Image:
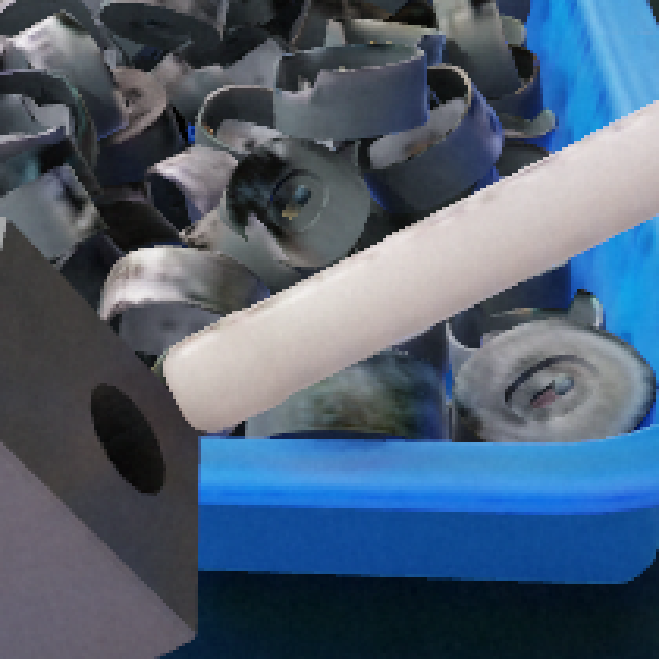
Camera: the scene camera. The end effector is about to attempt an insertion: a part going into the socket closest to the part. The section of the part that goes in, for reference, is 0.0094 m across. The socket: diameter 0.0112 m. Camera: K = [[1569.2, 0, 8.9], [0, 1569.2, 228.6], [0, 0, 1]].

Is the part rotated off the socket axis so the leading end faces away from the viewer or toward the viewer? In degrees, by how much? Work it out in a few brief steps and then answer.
If it were straight, the part would be seen about 67° from end-on
It's seen about 79° from end-on
Its rear end leans 79 - 67 = 12° away from the viewer, so its leading end points toward the viewer
=> Toward, 12°

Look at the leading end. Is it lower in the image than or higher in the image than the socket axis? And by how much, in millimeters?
Higher, 1.1 mm

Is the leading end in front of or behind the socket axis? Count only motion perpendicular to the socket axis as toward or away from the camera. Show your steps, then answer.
Leading end at [180, 395], socket at [128, 438]
Gap along the axis ≈ 3.9 mm
Pushed straight in, it lands at [147, 414]
Its miss has a component of 28.1 px away from the viewer
Scale that way ≈ 4.55 px/mm
Offset = 28.1 / 4.55 = 6.2 mm
=> Behind
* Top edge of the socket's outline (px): [98, 384]
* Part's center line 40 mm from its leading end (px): [584, 194]
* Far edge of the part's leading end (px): [188, 391]
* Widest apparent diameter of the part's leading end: 95 px
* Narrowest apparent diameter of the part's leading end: 18 px
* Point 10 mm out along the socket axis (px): [218, 389]
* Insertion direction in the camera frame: [-0.76, 0.49, 0.43]
